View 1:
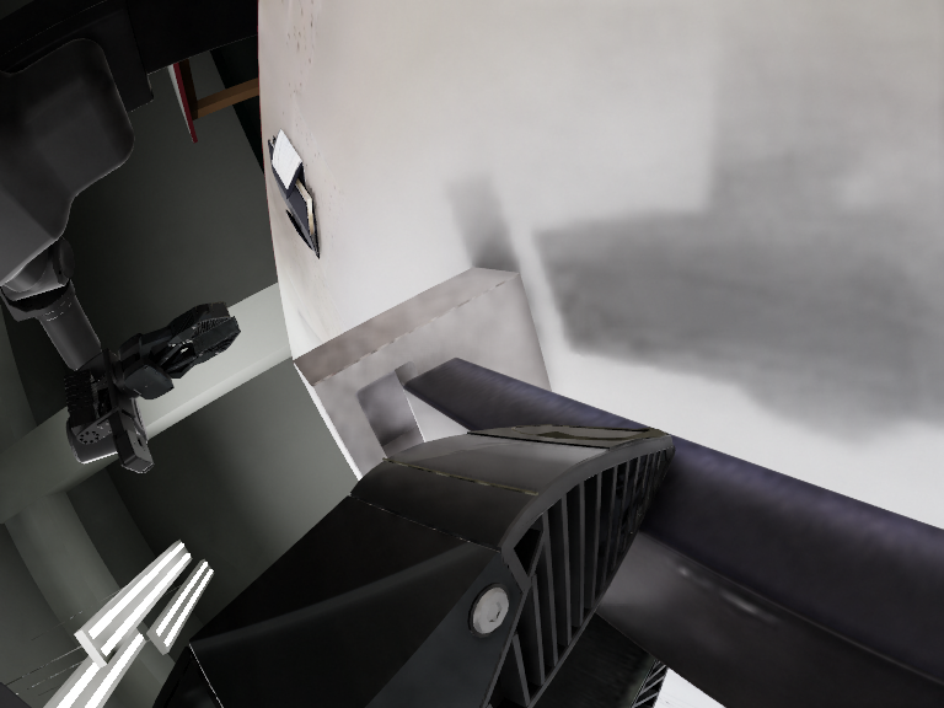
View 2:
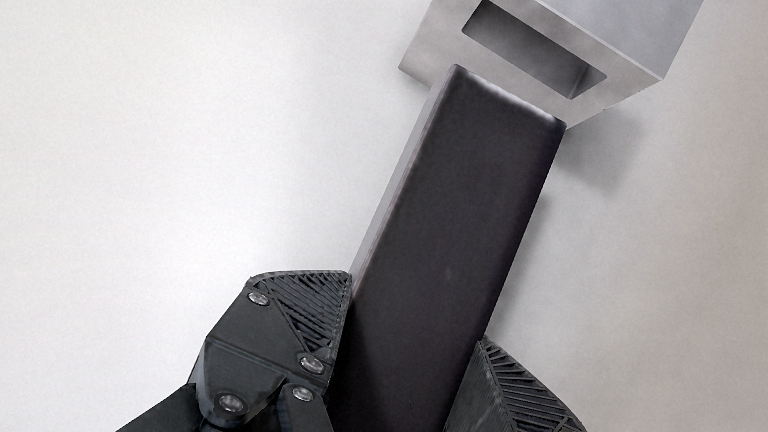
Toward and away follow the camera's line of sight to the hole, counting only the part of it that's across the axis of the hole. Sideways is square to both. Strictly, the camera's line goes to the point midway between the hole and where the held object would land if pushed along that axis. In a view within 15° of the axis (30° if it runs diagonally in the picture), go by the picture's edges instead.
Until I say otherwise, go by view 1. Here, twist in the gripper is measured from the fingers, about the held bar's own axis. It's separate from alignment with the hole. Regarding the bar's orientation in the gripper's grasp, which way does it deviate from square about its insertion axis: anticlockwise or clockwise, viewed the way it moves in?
Clockwise

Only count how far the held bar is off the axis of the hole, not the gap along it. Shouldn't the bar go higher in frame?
No

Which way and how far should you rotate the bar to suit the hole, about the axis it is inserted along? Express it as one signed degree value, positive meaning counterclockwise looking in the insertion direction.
+3°

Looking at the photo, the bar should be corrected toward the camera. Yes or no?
Yes

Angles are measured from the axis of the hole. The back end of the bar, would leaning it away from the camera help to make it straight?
Yes

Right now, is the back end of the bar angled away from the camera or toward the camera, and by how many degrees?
Toward the camera, 6 degrees
